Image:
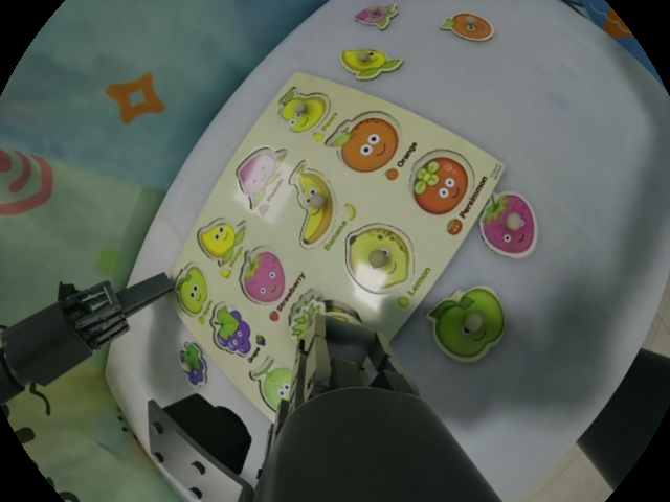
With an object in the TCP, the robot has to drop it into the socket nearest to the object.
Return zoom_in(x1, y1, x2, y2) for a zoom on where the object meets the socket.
zoom_in(260, 240, 420, 400)
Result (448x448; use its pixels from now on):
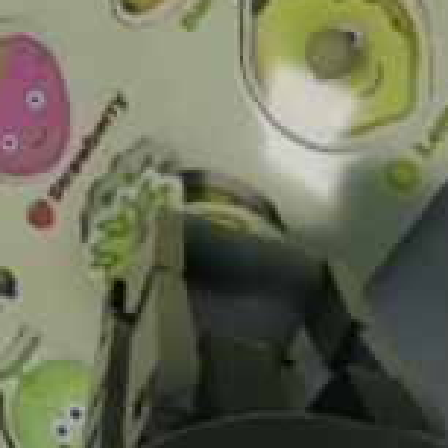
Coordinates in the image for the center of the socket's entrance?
x=182, y=245
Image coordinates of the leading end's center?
x=194, y=275
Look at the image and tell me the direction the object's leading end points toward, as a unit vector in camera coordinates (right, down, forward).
[0.27, 0.06, 0.96]
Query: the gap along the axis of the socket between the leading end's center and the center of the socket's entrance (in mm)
5.4 mm
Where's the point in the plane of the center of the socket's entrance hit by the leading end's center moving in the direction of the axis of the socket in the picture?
x=200, y=271
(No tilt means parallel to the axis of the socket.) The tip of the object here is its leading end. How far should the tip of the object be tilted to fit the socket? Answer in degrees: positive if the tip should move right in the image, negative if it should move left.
+3.1°
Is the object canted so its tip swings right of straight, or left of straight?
Left
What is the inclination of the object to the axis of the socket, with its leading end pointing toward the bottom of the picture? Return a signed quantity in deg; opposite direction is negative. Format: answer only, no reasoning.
-1.3
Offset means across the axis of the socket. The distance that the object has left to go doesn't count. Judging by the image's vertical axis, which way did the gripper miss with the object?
Down
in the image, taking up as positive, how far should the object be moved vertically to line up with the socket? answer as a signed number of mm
+7.1 mm
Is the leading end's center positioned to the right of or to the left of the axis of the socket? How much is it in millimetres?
right, 5.5 mm
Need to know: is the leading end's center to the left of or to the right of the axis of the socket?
right
